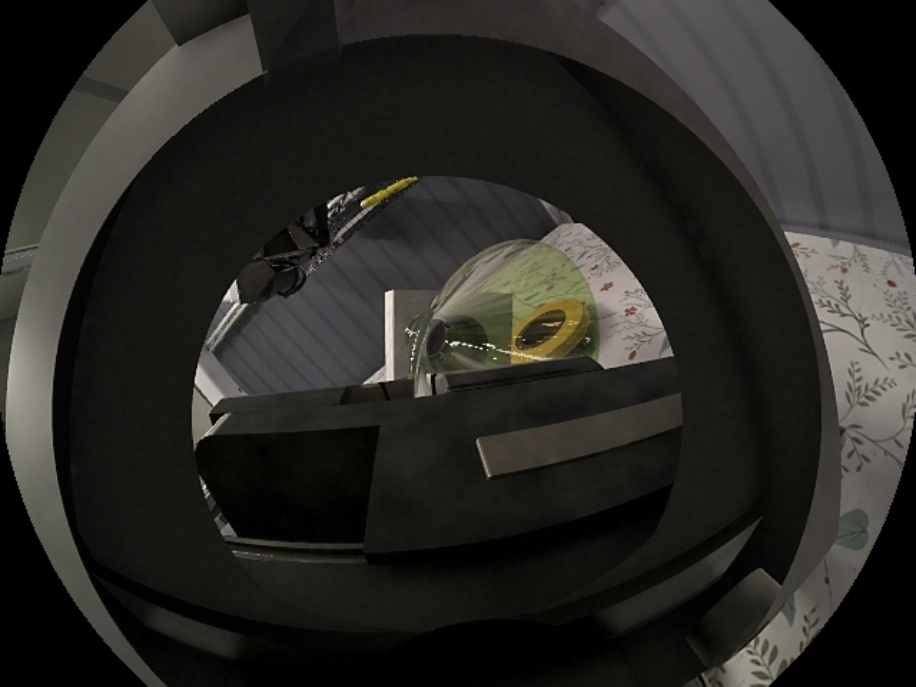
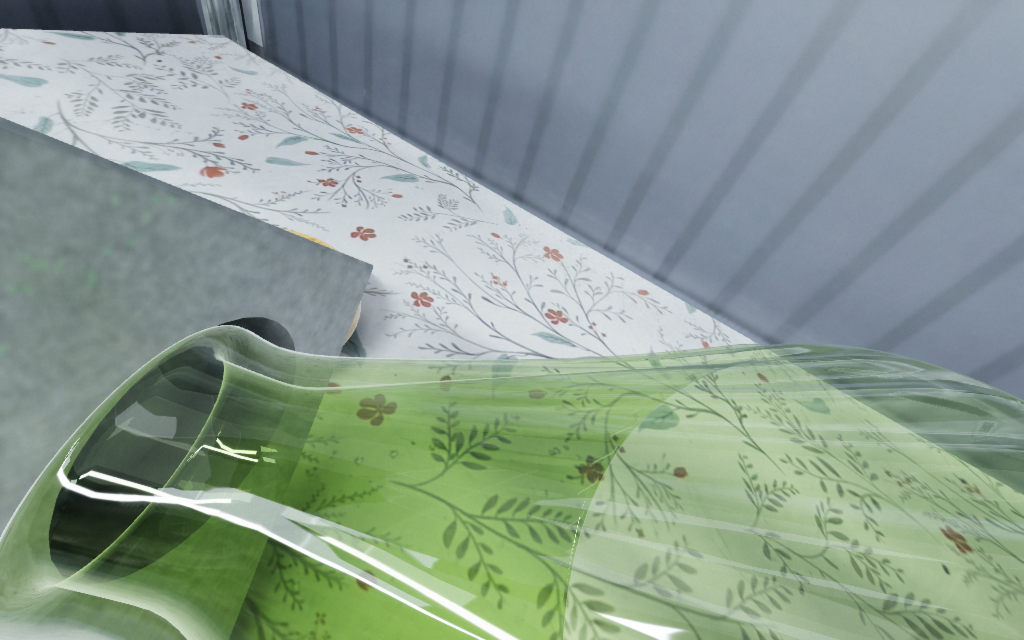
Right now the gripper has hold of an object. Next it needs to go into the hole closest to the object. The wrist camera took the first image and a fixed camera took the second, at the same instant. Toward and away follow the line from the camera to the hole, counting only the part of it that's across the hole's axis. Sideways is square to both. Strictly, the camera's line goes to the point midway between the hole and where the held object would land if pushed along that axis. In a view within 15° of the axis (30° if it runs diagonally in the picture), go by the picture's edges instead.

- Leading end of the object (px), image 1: (427, 336)
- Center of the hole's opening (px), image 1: (458, 347)
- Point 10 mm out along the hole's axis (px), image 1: (464, 349)
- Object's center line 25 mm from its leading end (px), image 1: (450, 344)
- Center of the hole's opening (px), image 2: (210, 436)
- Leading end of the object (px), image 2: (143, 453)
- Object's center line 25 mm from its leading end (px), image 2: (376, 527)
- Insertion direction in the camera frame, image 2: [-0.93, -0.36, 0.01]
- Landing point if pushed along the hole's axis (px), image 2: (73, 425)
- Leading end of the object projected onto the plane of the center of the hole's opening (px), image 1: (424, 335)
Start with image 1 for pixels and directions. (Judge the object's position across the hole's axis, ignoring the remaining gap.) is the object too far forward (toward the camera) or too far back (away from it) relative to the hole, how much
too far forward, 22.9 mm
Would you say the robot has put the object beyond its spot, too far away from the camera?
No
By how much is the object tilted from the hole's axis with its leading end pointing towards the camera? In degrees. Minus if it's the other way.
14
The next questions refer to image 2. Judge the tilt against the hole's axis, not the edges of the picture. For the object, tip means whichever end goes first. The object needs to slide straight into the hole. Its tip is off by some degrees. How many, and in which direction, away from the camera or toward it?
14 degrees, toward the camera.
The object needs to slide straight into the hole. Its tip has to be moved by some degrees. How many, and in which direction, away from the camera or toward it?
14 degrees, away from the camera.
